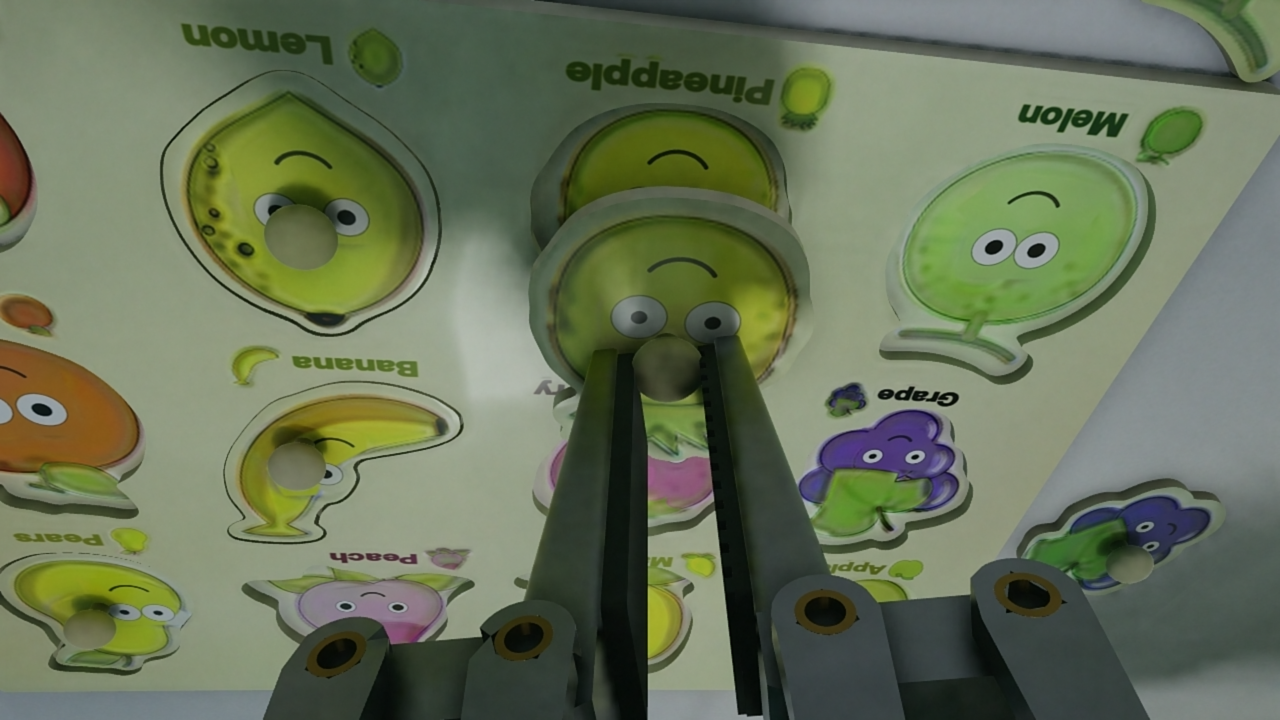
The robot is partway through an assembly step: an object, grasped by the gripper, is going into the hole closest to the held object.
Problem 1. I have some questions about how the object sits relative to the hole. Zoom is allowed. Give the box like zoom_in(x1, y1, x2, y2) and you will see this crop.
zoom_in(340, 0, 910, 570)
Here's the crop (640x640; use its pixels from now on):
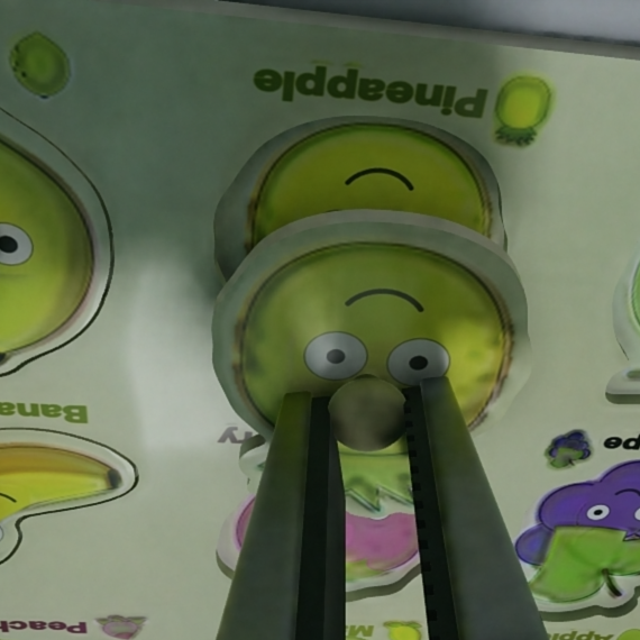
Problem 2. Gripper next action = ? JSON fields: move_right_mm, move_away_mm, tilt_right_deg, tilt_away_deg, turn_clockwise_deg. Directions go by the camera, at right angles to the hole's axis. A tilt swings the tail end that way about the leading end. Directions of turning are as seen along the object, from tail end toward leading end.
{"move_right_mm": -0.2, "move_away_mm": -2.3, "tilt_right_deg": 3, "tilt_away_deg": -1, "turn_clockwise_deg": 0}
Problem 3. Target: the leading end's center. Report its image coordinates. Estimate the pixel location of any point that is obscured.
(368, 377)
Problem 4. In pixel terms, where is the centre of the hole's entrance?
(356, 285)
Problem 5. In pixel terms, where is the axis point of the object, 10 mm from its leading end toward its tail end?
(371, 420)
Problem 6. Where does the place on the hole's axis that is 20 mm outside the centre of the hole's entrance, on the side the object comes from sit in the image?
(364, 355)
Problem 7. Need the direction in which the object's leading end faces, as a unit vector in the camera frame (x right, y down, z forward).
[-0.01, -0.68, 0.73]
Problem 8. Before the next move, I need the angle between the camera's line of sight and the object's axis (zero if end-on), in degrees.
41
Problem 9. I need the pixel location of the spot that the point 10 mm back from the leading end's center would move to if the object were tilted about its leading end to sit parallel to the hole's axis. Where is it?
(374, 419)
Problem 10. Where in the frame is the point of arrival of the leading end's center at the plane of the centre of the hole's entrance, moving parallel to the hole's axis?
(358, 296)
